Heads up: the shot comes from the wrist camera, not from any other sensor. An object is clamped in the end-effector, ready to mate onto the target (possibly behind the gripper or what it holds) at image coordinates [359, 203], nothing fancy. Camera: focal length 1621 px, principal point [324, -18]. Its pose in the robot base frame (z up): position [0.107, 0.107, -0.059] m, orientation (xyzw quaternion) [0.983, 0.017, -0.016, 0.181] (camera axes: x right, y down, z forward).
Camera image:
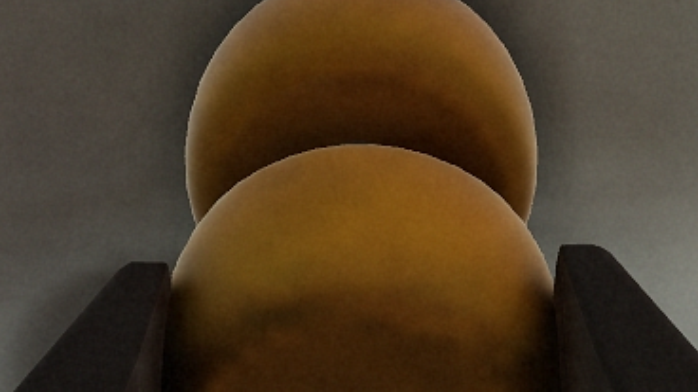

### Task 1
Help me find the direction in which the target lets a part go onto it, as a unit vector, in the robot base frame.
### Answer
[0.00, 0.00, -1.00]
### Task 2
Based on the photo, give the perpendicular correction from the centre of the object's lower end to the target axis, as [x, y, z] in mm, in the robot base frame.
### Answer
[-0.4, 3.3, 0.0]
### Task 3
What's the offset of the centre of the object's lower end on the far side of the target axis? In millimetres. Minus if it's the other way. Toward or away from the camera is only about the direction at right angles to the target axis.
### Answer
3.3
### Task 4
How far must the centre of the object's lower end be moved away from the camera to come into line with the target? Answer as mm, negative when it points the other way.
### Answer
-3.3
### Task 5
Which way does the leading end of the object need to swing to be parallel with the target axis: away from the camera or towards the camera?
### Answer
Away
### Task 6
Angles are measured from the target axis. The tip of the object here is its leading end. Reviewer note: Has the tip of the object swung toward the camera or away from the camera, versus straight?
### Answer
The tip has swung 8° toward the camera.
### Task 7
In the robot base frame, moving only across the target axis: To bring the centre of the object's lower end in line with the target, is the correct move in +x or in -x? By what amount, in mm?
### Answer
0.4 mm -x
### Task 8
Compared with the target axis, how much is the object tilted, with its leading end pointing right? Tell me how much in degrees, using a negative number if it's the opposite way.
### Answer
-1
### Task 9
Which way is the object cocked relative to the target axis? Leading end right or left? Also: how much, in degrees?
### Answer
1° left
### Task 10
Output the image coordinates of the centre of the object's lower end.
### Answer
[361, 275]
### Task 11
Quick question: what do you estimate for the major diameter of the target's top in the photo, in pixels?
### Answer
324
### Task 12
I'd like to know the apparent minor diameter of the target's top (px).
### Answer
284
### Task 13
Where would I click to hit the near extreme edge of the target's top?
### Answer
[363, 53]
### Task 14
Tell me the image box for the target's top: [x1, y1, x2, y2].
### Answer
[198, 55, 521, 342]
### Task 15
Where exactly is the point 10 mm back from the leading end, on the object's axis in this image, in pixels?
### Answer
[361, 367]
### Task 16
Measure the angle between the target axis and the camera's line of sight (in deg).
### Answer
29
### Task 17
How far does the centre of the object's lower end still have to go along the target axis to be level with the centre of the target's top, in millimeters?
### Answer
5.1 mm
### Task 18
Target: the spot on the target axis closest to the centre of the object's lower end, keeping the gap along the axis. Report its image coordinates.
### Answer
[358, 236]
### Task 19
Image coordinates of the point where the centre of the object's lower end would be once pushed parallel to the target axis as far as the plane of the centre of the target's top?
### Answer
[362, 241]
